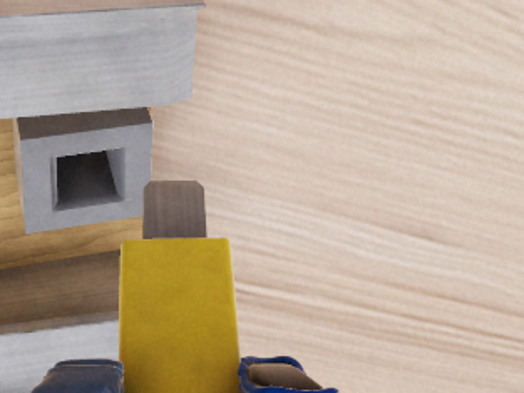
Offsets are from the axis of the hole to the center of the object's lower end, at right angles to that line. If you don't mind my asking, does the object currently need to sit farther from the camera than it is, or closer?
farther
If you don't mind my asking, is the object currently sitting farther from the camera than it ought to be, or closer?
closer
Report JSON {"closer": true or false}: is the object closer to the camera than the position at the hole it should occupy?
{"closer": true}
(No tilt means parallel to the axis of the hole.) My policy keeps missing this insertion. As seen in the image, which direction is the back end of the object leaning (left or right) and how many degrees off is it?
Left, 12 degrees
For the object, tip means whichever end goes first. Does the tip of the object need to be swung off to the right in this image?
No.
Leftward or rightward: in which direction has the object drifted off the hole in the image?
Rightward
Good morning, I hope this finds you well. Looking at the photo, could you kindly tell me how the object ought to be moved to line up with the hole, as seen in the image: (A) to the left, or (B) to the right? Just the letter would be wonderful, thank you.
A
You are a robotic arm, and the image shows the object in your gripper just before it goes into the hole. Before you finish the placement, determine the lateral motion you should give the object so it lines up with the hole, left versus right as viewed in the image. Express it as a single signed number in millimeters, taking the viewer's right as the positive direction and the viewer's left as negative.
-15.7 mm
